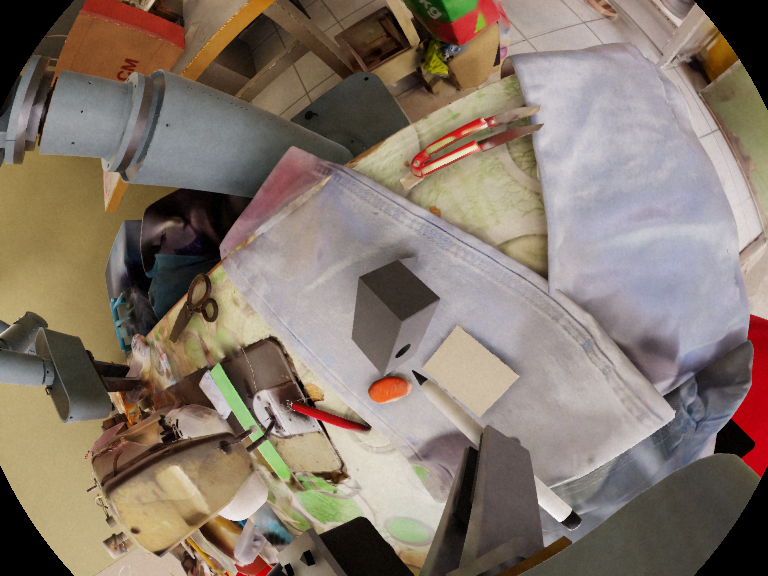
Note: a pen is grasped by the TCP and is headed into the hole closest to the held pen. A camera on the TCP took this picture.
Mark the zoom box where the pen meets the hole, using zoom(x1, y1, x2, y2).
zoom(370, 320, 470, 420)
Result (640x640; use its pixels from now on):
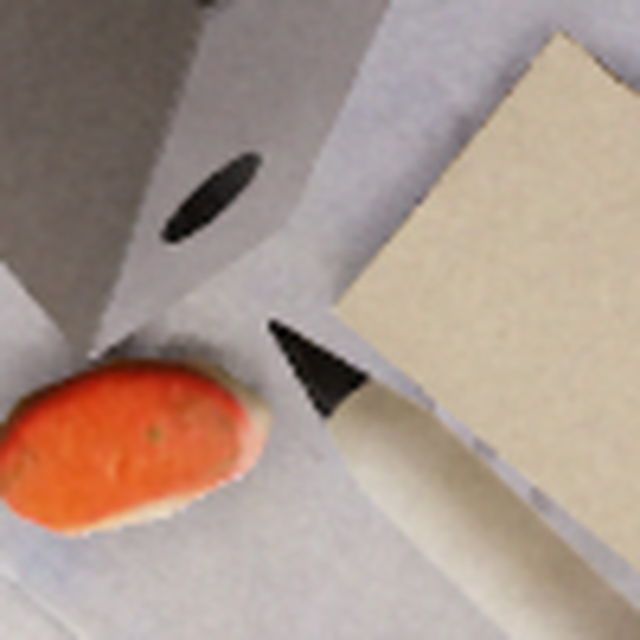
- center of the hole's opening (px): (212, 198)
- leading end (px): (268, 319)
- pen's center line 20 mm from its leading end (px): (412, 464)
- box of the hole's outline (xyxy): [162, 152, 261, 244]
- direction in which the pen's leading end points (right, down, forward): [-0.61, -0.54, 0.58]
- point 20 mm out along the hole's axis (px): (350, 347)
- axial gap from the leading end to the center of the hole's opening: 12.7 mm
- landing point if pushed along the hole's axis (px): (181, 225)
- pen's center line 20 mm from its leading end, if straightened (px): (411, 473)

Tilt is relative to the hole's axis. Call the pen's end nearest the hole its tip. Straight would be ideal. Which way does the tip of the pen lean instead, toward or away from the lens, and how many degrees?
Away from the lens, 8°

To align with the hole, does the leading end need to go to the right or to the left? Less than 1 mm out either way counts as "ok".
right

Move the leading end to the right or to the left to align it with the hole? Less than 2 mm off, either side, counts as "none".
right
